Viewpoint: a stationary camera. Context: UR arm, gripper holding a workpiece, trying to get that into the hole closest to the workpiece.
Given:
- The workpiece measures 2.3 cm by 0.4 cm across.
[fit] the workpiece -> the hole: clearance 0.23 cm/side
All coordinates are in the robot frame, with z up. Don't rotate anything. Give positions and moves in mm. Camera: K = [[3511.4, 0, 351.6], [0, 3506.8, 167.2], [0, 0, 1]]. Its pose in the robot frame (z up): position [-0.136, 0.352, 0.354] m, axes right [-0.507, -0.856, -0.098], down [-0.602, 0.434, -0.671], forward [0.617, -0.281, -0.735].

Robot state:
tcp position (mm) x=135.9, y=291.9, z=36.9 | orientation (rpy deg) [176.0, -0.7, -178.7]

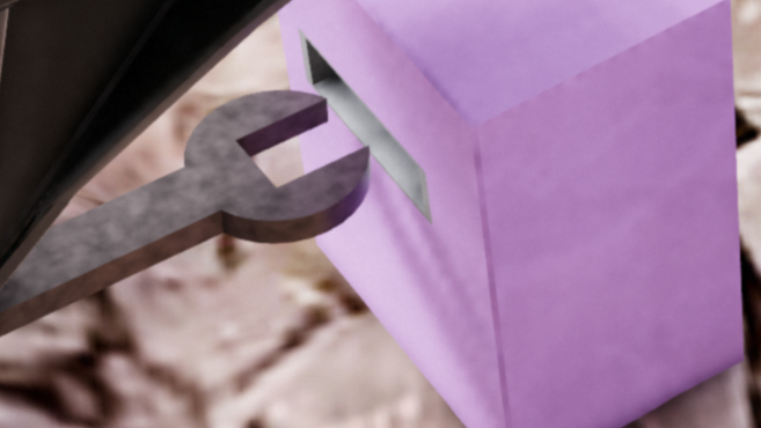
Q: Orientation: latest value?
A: [176.0, -0.7, -178.7]
